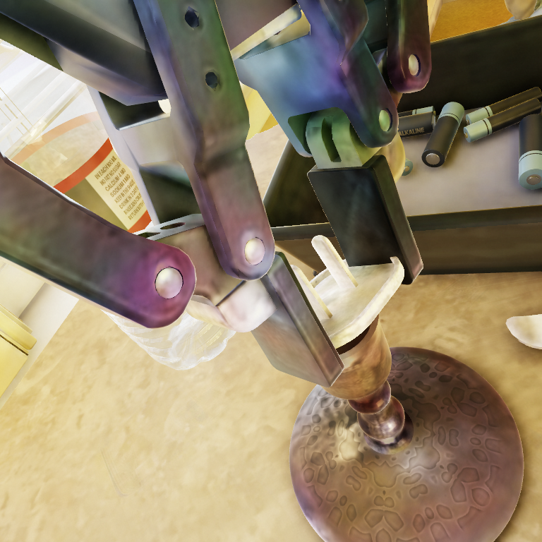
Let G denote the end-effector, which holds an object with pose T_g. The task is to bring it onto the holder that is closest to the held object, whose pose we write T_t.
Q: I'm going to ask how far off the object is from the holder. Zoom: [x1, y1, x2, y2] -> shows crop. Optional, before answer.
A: [190, 160, 460, 430]
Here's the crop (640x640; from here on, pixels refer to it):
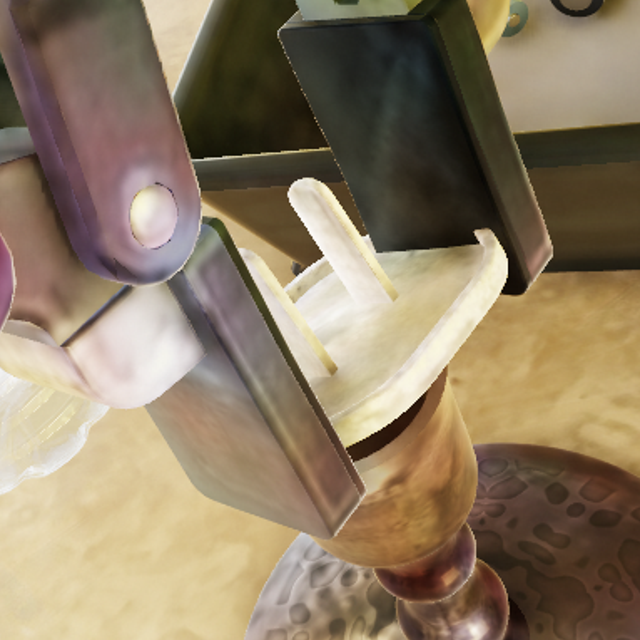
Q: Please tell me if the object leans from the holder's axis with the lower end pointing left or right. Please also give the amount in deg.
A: 7 degrees right
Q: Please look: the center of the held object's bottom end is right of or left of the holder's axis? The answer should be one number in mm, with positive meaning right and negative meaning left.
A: 4.5
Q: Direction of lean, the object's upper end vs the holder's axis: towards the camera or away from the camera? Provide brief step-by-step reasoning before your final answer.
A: If it were straight, the object would be seen about 41° from end-on
It's seen about 64° from end-on
Its upper end leans 64 - 41 = 23° away from the camera, so its lower end points towards the camera
Final answer: away
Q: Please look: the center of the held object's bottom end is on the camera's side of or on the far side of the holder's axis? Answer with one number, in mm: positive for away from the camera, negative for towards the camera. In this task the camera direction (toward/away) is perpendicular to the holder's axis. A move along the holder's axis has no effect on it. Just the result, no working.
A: -4.4
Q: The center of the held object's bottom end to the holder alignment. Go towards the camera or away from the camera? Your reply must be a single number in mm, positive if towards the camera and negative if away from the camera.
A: -4.4
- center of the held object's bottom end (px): [354, 344]
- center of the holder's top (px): [329, 378]
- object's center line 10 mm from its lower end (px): [309, 278]
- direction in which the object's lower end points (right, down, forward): [0.55, 0.77, 0.31]
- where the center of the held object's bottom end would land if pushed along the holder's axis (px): [375, 387]
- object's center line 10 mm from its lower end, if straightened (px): [328, 290]
